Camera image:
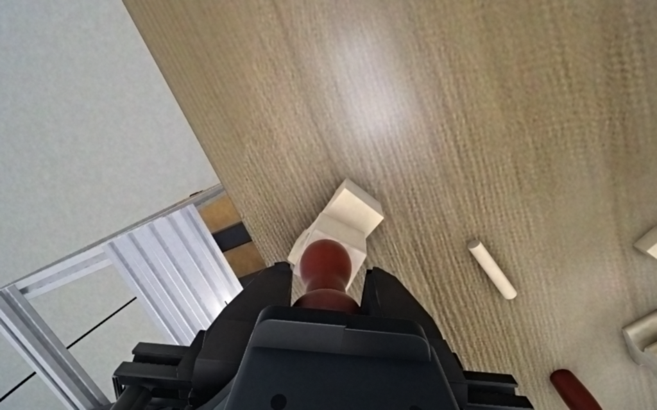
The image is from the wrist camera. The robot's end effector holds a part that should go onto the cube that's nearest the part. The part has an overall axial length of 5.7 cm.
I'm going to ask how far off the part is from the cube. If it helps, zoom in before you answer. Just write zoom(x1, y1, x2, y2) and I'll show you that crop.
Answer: zoom(250, 190, 390, 330)
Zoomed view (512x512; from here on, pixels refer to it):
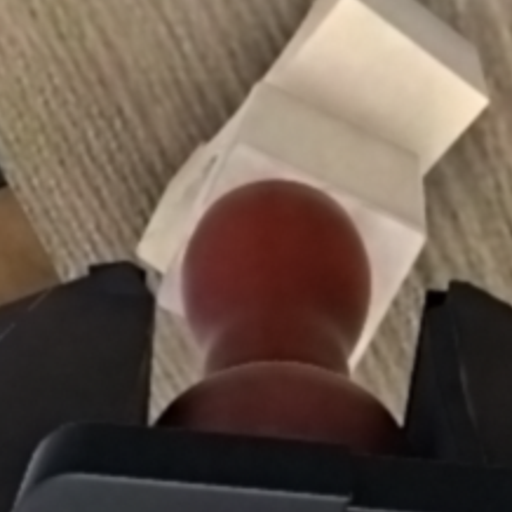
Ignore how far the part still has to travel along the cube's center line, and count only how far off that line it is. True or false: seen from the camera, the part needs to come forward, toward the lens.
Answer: False
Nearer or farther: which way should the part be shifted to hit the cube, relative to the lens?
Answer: Farther
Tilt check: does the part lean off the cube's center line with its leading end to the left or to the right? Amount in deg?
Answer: Left, 6 degrees
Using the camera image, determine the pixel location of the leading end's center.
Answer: (275, 256)
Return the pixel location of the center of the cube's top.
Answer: (288, 273)
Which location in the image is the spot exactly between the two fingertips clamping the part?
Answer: (282, 368)
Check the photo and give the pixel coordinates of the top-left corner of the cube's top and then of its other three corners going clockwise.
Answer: (233, 141), (434, 239), (340, 396), (150, 306)
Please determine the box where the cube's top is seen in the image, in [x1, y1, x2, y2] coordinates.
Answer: [150, 141, 434, 396]
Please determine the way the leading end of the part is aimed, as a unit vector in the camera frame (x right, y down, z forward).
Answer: [-0.01, -0.31, 0.95]
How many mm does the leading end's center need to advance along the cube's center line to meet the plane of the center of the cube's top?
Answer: 3.1 mm
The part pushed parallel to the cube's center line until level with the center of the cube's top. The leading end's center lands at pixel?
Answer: (278, 245)
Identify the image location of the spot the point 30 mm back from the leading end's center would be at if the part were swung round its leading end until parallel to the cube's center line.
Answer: (246, 389)
